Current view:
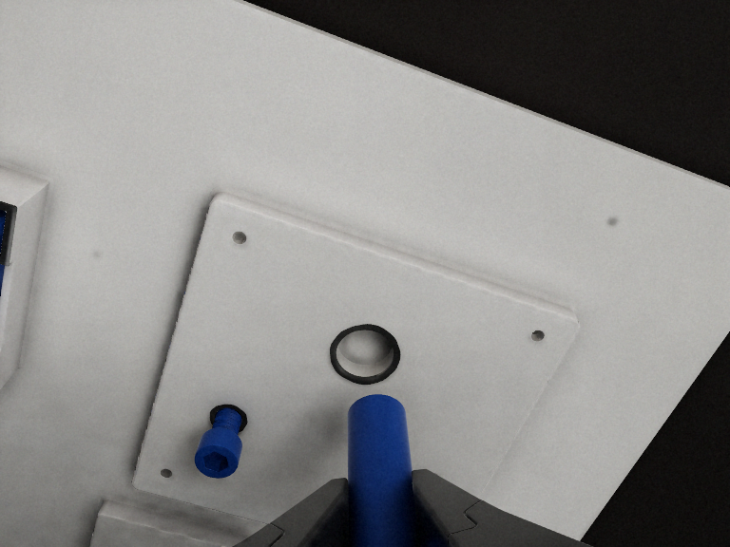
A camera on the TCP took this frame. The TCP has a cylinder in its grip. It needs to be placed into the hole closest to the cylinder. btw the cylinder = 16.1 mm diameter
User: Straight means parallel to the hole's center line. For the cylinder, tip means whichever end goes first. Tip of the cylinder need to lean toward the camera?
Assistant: No

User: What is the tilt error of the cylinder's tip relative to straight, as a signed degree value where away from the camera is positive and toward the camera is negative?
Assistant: -5°

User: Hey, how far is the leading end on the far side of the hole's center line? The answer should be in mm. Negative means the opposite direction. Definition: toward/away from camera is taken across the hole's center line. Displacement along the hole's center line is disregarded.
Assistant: 6.7

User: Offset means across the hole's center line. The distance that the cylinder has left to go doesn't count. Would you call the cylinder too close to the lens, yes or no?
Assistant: No

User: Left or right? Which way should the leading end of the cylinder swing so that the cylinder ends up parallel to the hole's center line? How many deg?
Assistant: Right, 2 degrees

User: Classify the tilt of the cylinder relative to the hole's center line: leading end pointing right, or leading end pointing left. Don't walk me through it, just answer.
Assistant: Left
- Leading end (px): [376, 415]
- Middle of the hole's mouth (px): [364, 354]
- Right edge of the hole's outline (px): [393, 354]
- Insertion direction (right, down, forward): [0.01, -0.45, 0.89]
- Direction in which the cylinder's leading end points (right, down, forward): [-0.03, -0.53, 0.85]
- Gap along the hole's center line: 19.9 mm
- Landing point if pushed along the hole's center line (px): [376, 373]
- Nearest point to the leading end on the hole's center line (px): [364, 395]
